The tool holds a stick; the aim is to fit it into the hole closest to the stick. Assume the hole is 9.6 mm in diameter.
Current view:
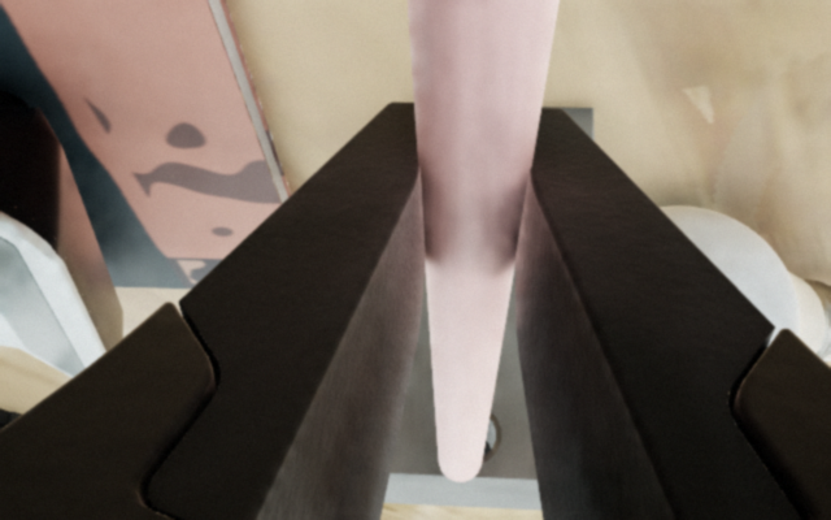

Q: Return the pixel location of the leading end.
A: (460, 462)
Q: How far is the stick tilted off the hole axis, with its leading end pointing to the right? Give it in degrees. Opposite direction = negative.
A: 0
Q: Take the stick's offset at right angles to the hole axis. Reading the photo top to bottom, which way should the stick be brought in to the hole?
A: Toward the top
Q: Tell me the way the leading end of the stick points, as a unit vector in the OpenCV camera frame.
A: [0.03, 0.39, 0.92]
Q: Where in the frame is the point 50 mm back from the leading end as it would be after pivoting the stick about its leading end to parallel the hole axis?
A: (462, 389)
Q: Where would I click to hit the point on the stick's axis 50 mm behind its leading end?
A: (463, 390)
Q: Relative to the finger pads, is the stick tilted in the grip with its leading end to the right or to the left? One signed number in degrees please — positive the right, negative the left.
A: 0
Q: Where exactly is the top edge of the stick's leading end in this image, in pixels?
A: (459, 440)
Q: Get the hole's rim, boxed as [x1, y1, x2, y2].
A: [445, 409, 495, 459]
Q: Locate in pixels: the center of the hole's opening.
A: (470, 434)
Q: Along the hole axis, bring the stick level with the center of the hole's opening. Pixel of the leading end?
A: (459, 469)
